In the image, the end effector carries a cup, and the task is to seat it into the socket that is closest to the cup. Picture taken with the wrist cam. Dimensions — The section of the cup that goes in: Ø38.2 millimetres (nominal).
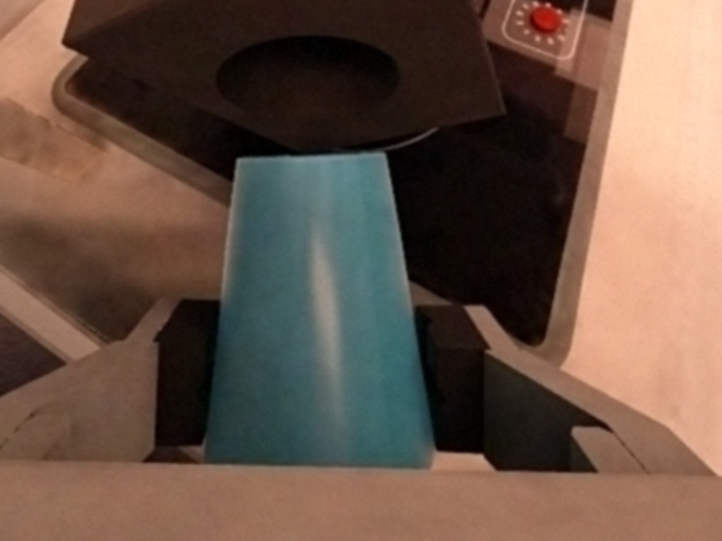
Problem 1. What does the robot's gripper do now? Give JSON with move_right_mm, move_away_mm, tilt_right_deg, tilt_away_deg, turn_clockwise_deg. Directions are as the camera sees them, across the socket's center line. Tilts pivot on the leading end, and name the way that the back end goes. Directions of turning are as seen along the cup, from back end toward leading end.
{"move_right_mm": -0.1, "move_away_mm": -4.6, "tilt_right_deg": 0, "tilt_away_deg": -17, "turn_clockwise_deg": 0}
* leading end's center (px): (311, 155)
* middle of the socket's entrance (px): (309, 86)
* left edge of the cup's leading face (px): (237, 158)
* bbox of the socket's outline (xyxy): [215, 35, 400, 119]
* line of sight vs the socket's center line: 64 deg

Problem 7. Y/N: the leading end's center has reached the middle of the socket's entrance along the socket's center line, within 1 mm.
no
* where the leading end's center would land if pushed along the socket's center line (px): (310, 95)
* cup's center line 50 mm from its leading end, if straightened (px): (321, 467)
